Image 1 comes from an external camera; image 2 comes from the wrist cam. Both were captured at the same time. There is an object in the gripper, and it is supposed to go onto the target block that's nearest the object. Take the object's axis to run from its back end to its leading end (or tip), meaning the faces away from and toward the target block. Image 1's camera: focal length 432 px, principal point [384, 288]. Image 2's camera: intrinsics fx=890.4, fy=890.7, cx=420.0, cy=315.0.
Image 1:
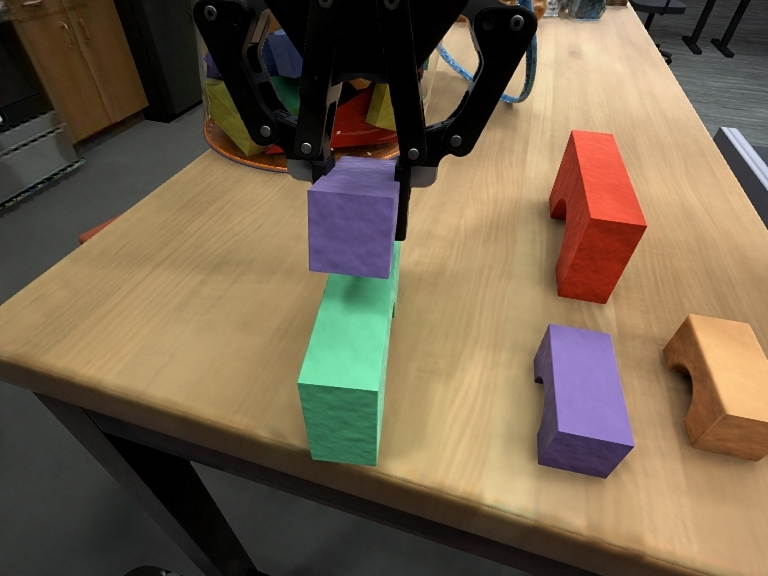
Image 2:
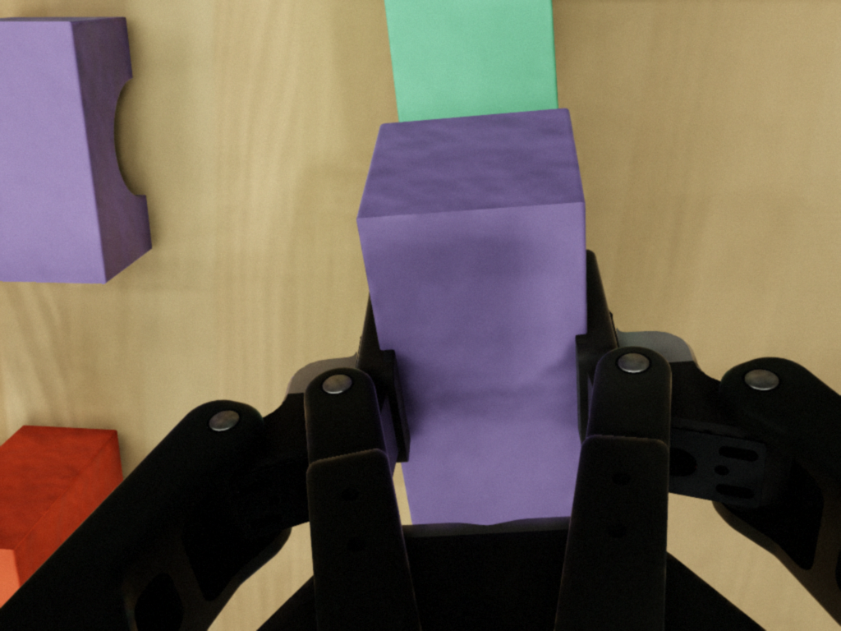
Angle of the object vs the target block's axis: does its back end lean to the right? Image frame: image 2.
Yes

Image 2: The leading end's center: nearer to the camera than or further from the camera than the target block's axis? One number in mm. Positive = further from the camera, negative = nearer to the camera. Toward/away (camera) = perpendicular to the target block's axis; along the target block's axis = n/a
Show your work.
Image 2: leading end at [487, 276], target block at [489, 248]
Image 1: leading end at [361, 244], target block at [361, 275]
Let g be the gap along the axis, d the offset away from image 2's camera, and s the offset to the right in image 2
s ≈ -0.1 mm
In image 2 it looks 6.1 mm out along the axis: 0.28 g + 0.96 d = 6.1
In image 1 it looks 16.2 mm out along the axis: 0.75 g + 0.63 d + 0.19 s = 16.2
Solving: g = 21.6 mm, d = 0.1 mm
Answer: 0.1

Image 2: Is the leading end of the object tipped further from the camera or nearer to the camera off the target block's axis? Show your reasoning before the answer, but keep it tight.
If it were straight, the object would be seen about 18° from end-on
It's seen about 33° from end-on
Its back end leans 33 - 18 = 15° further from the camera, so its leading end points nearer to the camera
Answer: Nearer

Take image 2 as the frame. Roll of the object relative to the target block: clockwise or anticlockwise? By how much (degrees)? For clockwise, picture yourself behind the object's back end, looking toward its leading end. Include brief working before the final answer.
Across its leading end, its midline runs from [403, 281] to [573, 271]
Matched to the target block, that would run from [403, 282] to [573, 270]
So it's rolled about 1° clockwise
Answer: 1 degree clockwise
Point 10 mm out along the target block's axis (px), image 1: [361, 261]
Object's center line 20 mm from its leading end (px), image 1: [362, 207]
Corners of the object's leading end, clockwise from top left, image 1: [340, 218], [401, 224], [388, 279], [308, 271]
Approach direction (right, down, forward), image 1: [-0.03, 0.73, 0.69]
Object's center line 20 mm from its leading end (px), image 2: [486, 331]
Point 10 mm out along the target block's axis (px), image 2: [488, 260]
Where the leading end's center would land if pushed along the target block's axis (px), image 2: [489, 248]
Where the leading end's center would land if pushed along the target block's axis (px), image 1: [361, 275]
